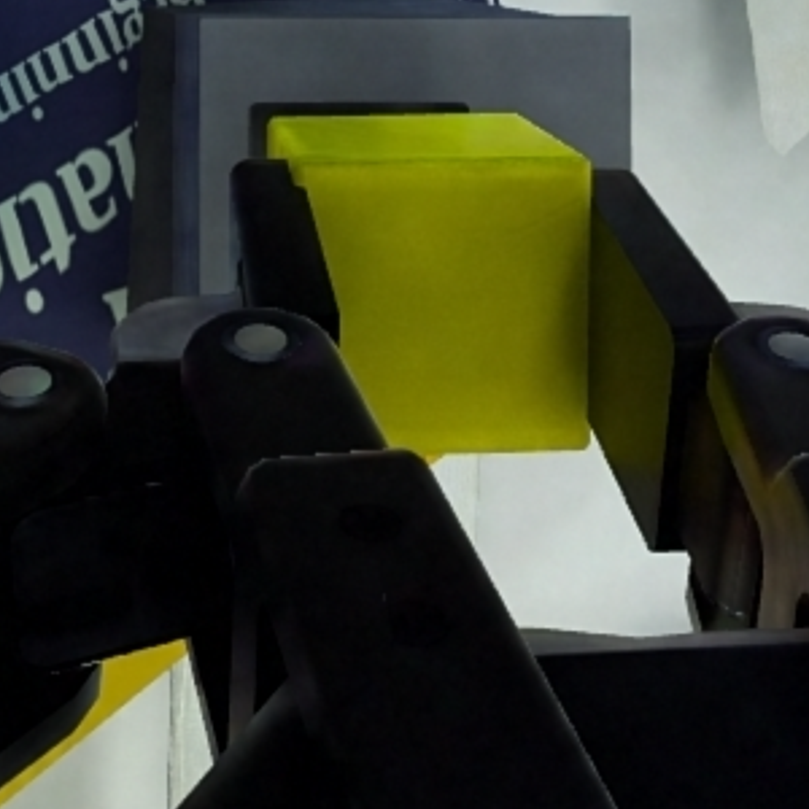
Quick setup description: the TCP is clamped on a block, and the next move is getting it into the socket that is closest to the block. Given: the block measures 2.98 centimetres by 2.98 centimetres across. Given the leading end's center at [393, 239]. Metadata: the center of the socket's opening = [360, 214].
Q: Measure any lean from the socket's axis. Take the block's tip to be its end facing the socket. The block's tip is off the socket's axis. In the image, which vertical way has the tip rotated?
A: Up

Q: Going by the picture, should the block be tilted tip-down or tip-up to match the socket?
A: tip-down

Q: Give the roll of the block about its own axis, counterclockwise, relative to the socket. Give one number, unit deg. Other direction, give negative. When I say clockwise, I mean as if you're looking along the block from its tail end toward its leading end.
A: 1

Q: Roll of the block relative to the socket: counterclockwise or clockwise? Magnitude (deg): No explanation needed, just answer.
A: Counterclockwise, 1°

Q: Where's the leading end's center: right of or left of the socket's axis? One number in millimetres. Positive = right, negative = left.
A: -3.0

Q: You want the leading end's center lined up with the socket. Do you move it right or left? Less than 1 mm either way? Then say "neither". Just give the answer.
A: Right

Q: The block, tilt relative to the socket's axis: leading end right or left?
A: Right

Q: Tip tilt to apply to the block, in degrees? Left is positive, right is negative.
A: +4°

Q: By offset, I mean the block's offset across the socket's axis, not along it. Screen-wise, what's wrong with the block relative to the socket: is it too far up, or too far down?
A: It's too far up on the screen.

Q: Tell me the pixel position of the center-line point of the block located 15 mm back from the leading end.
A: [417, 272]

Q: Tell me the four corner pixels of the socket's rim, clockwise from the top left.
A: [249, 102], [468, 101], [470, 325], [248, 330]

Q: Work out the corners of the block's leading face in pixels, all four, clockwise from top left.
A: [266, 115], [519, 111], [519, 361], [268, 368]

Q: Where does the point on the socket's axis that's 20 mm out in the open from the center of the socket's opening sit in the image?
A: [394, 234]

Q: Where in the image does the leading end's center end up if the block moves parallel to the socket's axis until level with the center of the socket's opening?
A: [339, 207]

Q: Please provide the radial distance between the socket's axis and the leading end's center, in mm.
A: 3.1 mm
